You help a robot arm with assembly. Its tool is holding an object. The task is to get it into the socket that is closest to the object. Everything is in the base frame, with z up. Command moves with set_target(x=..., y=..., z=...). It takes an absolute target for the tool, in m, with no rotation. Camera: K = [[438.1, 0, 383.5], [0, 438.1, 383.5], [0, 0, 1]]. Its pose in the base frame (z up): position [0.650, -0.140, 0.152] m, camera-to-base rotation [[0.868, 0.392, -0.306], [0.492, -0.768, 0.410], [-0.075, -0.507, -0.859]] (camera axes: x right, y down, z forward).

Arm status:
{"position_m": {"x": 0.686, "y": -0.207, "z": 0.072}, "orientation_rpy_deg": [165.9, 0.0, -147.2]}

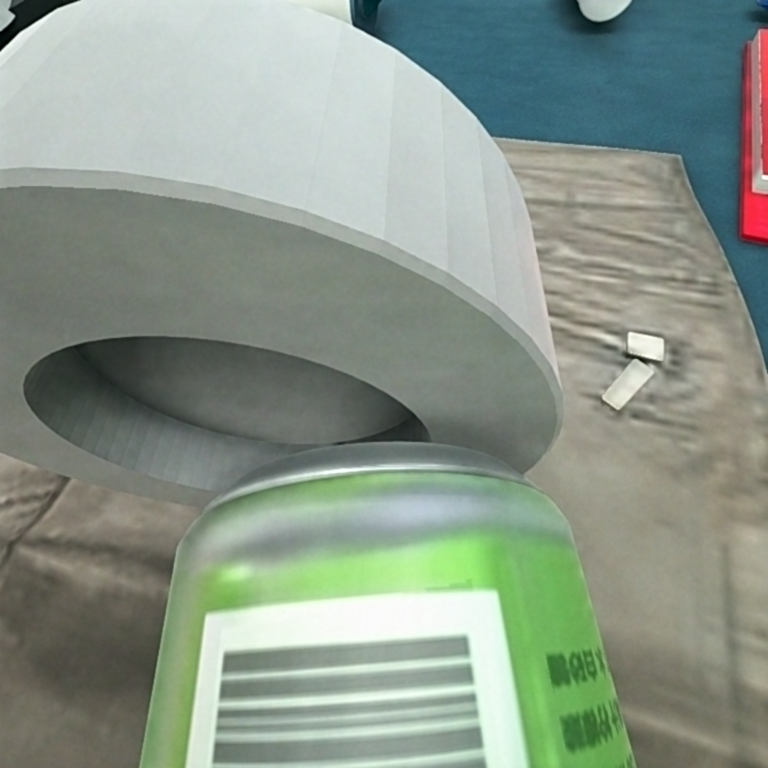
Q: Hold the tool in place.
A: set_target(x=0.686, y=-0.207, z=0.072)

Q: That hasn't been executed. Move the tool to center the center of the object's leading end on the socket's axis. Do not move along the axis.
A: set_target(x=0.669, y=-0.216, z=0.081)

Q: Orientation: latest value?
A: [165.9, 0.0, -147.2]
